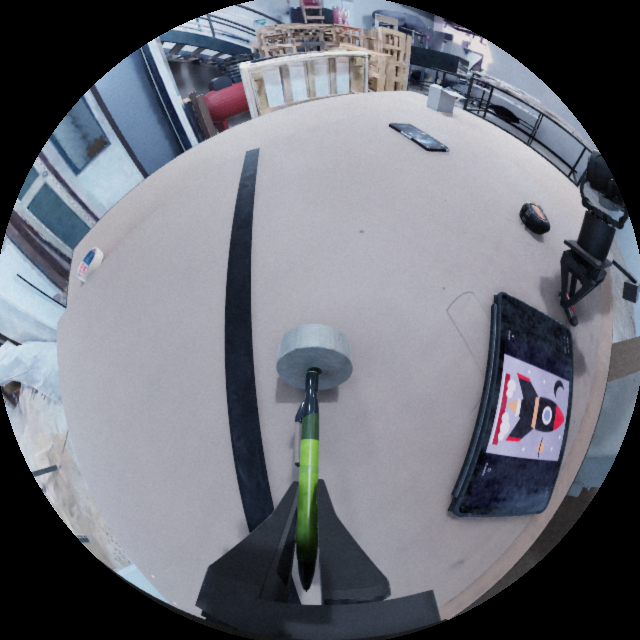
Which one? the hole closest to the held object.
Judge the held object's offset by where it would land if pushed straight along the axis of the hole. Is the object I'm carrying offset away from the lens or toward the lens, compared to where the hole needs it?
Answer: It's offset away from the lens.

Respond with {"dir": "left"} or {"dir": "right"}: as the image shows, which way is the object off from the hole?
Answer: {"dir": "left"}

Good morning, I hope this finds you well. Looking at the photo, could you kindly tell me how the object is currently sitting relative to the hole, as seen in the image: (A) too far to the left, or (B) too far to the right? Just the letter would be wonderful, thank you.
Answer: A
